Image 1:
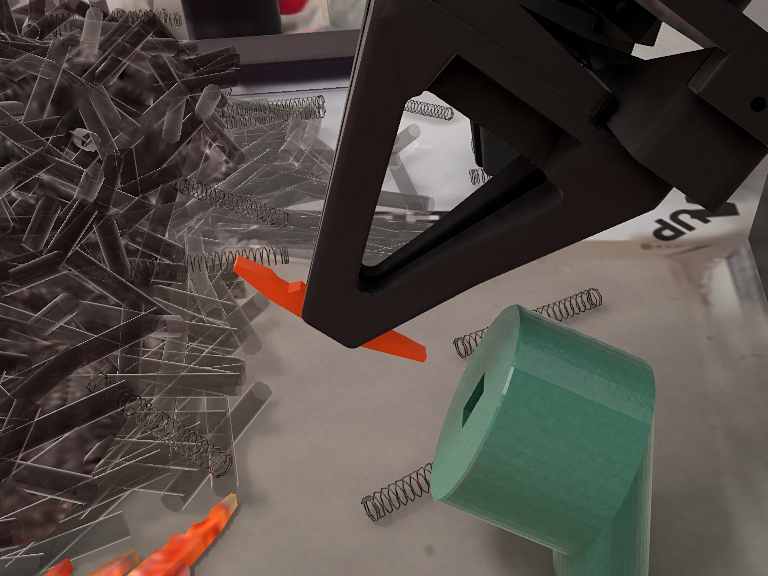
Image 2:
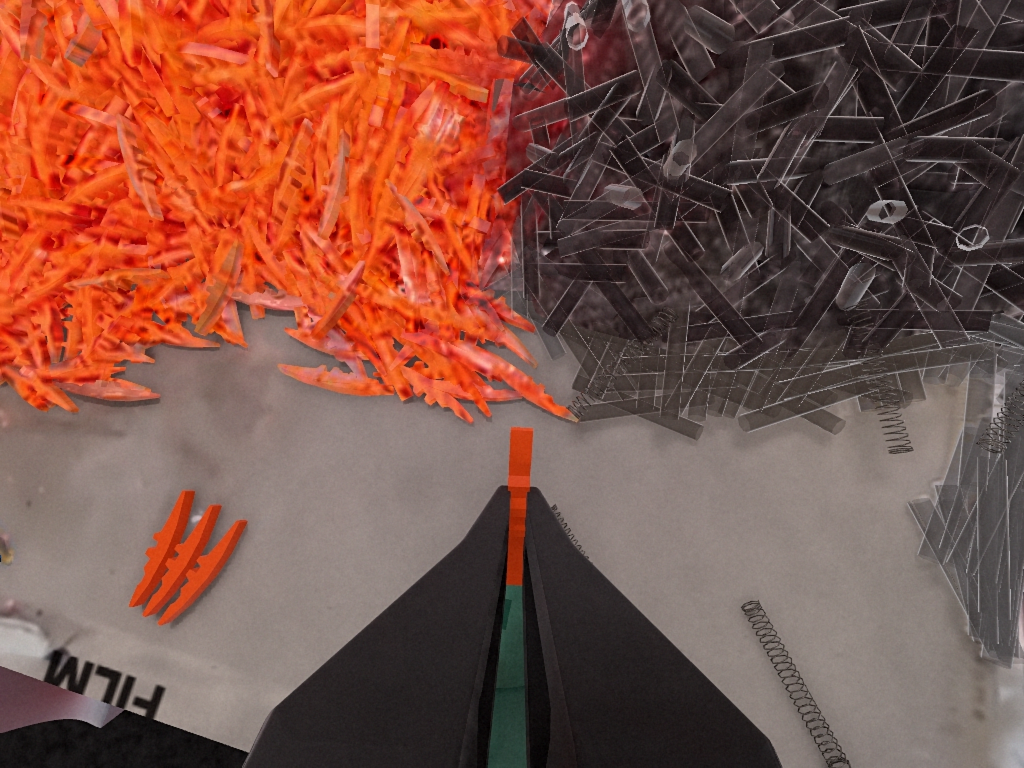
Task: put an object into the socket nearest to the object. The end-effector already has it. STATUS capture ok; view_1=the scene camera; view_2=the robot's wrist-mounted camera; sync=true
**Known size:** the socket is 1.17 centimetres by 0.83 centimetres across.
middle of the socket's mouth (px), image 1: [473, 400]
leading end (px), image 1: [424, 355]
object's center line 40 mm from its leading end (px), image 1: [269, 276]
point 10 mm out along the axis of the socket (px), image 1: [433, 383]
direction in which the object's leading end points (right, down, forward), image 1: [0.87, 0.45, 0.22]
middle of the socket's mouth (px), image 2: [495, 611]
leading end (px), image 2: [513, 582]
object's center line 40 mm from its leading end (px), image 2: [520, 459]
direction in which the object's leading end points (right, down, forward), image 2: [-0.04, 0.93, 0.37]
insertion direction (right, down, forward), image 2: [-0.14, 0.96, 0.26]
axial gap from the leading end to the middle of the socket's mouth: 14.3 mm
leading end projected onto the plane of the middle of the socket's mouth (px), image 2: [506, 623]
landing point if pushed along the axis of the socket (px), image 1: [480, 379]
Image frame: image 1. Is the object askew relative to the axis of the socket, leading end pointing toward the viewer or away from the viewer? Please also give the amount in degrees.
away, 7.6°
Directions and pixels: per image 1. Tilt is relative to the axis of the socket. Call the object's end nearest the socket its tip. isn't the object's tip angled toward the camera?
no
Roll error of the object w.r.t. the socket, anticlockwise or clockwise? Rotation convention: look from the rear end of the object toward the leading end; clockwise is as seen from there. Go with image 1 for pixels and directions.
anticlockwise
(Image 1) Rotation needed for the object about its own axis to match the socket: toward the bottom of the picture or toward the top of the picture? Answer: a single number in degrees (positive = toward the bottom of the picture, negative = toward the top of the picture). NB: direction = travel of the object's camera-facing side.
8.3
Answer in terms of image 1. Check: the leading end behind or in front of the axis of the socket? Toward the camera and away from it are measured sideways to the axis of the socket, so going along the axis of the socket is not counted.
behind
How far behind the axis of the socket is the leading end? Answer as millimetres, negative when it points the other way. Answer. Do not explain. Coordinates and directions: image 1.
1.5
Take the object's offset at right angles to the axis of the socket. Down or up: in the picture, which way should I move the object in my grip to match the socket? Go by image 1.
down
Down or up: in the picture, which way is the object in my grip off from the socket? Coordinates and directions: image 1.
up
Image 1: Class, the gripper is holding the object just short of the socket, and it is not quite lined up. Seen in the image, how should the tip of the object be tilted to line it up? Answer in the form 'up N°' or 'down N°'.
up 3.7°
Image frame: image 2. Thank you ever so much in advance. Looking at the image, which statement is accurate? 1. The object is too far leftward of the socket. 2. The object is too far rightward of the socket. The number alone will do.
2
